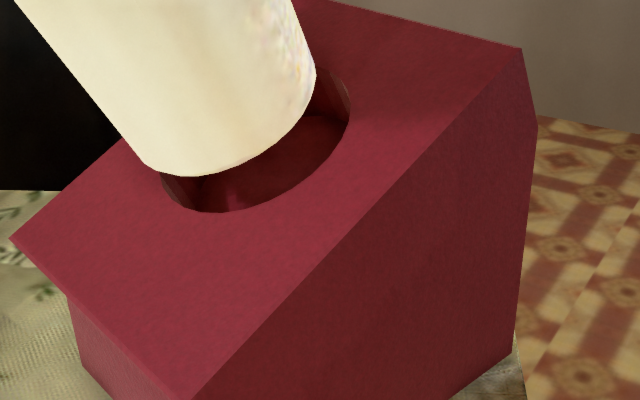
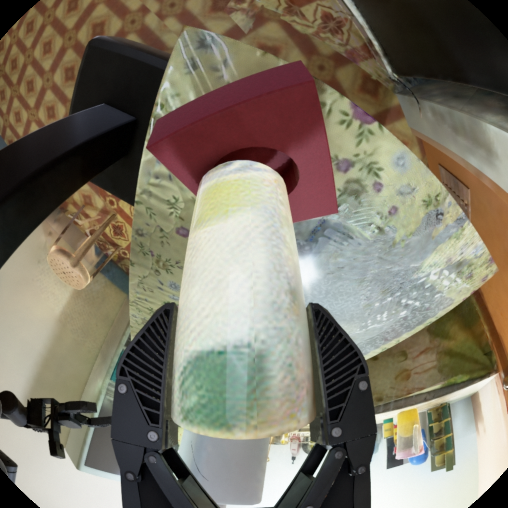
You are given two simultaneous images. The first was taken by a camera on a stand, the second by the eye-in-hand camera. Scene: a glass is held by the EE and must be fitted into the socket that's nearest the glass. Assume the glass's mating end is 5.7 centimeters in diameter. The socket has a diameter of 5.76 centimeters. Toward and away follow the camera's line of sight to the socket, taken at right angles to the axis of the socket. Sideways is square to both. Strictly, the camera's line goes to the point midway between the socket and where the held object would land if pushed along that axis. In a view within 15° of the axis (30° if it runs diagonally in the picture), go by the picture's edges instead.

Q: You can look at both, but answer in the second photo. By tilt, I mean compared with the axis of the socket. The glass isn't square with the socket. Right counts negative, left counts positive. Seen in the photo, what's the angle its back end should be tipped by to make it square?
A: -1.9°

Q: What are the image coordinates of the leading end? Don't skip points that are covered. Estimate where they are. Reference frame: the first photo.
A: (228, 111)

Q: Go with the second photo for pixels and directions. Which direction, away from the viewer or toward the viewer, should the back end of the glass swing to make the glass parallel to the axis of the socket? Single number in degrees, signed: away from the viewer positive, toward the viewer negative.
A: 1.0

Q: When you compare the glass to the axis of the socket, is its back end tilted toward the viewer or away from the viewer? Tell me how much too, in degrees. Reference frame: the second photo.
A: 1.0° toward

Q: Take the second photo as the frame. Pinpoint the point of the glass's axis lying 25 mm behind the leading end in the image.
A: (242, 222)

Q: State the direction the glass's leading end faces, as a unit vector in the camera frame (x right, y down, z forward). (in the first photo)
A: [0.35, 0.67, 0.66]

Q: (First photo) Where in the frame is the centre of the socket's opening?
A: (252, 132)

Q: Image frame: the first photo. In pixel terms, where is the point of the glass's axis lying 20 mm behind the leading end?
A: (195, 54)

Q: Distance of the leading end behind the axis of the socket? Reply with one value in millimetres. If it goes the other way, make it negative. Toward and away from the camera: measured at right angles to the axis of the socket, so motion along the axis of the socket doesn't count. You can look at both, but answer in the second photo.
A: 3

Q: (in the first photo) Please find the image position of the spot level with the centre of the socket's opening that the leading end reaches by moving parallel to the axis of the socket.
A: (234, 122)

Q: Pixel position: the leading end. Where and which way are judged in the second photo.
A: (242, 189)

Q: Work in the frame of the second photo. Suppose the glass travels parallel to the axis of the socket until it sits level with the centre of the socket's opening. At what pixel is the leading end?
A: (242, 184)

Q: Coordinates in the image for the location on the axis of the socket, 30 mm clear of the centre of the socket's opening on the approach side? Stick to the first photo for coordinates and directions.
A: (203, 48)

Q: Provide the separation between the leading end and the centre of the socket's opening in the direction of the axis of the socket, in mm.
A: 5

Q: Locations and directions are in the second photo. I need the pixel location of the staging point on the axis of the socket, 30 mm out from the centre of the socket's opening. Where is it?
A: (257, 219)

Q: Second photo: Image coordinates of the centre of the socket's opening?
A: (255, 180)

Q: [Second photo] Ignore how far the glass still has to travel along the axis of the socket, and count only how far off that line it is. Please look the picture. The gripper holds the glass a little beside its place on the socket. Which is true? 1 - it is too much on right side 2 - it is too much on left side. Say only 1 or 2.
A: 2

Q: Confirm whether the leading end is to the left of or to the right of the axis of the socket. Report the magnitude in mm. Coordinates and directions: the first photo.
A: 3 mm left
